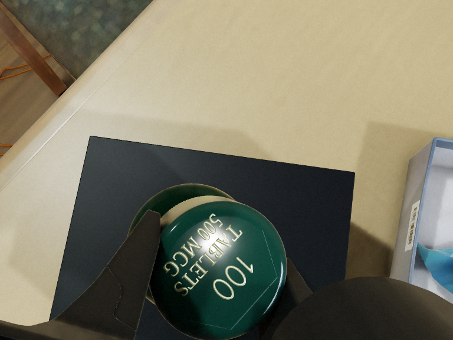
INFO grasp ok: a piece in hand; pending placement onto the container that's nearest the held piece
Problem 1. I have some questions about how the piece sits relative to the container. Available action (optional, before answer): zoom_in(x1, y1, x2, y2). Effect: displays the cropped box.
zoom_in(100, 70, 370, 340)
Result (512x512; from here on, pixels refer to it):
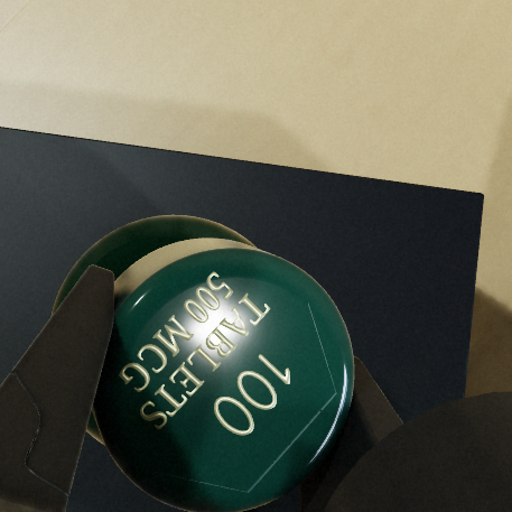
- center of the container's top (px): [156, 321]
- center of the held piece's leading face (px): [203, 357]
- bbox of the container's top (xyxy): [70, 236, 242, 410]
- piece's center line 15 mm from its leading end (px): [226, 380]
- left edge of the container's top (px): [69, 322]
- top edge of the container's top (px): [158, 235]
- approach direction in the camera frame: [0.04, 0.24, 0.97]
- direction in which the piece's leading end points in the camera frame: [-0.26, -0.07, 0.96]
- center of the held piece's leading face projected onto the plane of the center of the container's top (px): [209, 363]
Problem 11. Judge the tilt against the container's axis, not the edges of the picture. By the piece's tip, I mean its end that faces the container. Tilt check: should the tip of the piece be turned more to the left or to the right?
right
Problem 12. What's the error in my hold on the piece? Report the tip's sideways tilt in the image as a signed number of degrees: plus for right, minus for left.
-17°
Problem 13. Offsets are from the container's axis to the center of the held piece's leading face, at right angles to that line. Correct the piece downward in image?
No
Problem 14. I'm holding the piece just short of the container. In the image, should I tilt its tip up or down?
Down
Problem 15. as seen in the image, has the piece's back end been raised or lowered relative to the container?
it's been lowered.
